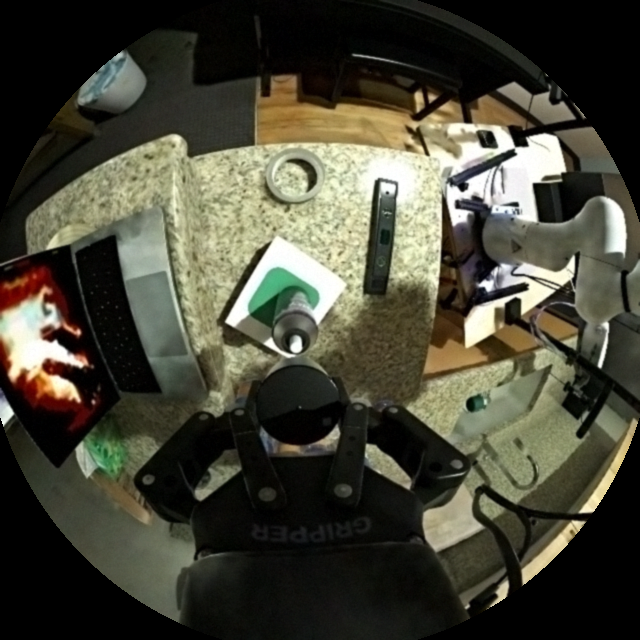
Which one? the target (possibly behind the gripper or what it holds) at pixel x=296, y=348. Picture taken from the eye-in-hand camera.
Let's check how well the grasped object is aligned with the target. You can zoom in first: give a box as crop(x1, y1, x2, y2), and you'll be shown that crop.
crop(240, 310, 370, 440)
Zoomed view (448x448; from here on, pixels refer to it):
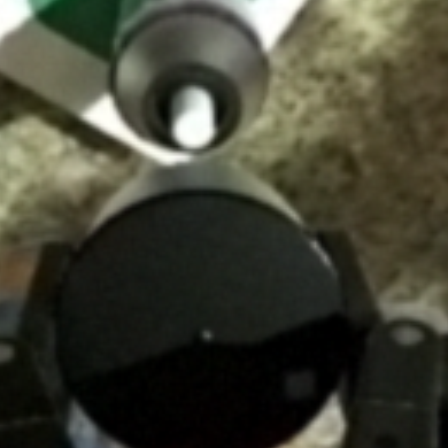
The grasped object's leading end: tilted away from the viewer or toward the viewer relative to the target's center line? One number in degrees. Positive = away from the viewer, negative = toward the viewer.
25
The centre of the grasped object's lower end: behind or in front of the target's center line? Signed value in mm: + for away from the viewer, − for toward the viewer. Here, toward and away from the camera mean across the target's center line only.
7.6
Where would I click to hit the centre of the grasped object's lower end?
(197, 272)
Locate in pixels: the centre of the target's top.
(193, 132)
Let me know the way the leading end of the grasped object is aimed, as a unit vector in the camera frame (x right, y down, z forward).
[-0.11, 0.06, 0.99]
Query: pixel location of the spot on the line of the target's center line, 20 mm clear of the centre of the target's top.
(195, 169)
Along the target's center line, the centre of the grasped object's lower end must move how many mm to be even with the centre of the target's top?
52.8 mm
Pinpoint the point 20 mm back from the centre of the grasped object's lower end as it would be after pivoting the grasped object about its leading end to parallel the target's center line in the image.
(201, 332)
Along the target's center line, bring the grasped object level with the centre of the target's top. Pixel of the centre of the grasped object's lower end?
(191, 155)
